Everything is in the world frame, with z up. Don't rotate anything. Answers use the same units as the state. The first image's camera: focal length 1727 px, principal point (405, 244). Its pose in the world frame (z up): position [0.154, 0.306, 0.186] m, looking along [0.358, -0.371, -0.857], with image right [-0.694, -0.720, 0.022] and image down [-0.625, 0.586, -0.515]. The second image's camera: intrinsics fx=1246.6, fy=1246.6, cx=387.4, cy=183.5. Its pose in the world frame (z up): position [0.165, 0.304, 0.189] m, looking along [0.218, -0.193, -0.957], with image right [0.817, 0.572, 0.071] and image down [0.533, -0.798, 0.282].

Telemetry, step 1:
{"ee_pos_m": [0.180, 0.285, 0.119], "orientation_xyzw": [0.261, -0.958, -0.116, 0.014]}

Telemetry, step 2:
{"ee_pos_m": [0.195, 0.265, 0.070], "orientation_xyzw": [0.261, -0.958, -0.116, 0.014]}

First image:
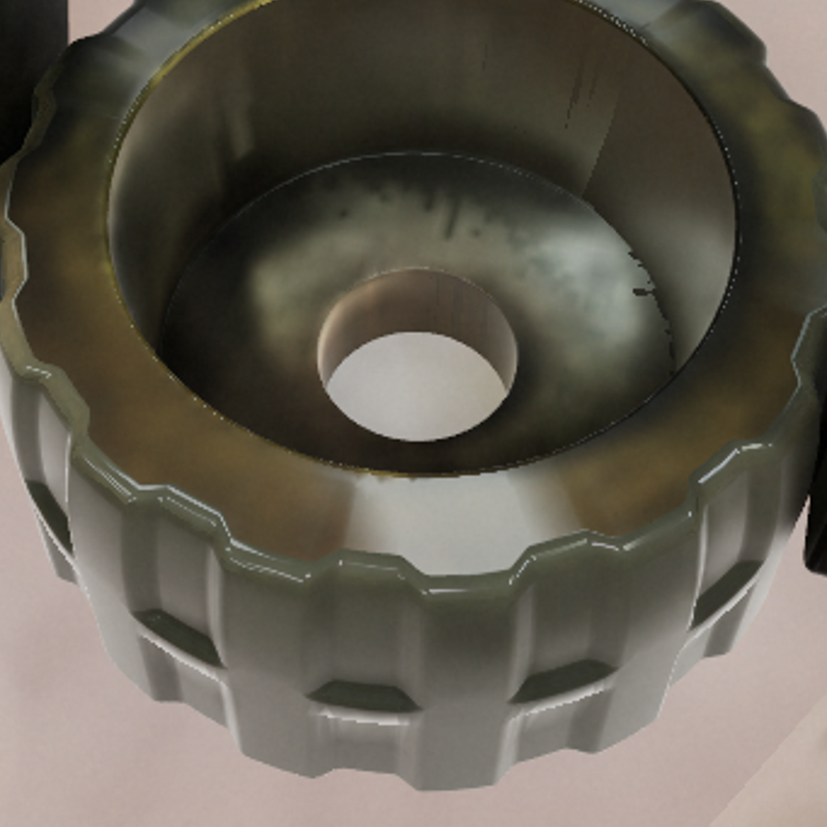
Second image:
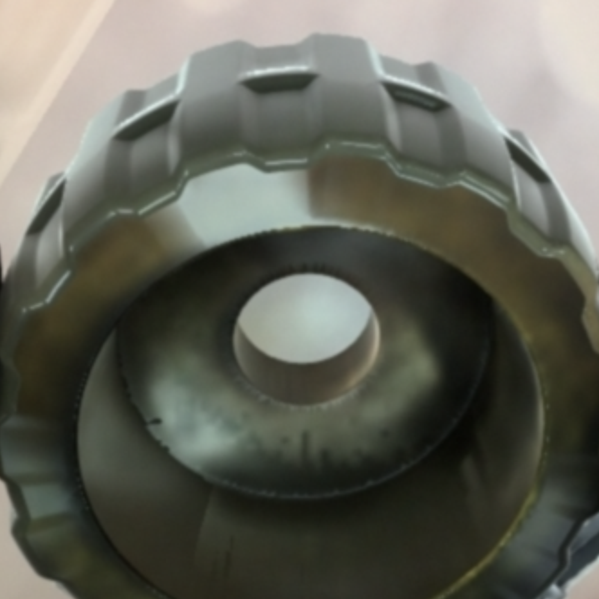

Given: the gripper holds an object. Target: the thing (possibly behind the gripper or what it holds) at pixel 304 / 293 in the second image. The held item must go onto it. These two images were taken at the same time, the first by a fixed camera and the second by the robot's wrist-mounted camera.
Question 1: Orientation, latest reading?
[0.261, -0.958, -0.116, 0.014]

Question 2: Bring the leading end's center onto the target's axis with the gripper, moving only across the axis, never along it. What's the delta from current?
[0.000, 0.000, 0.000]
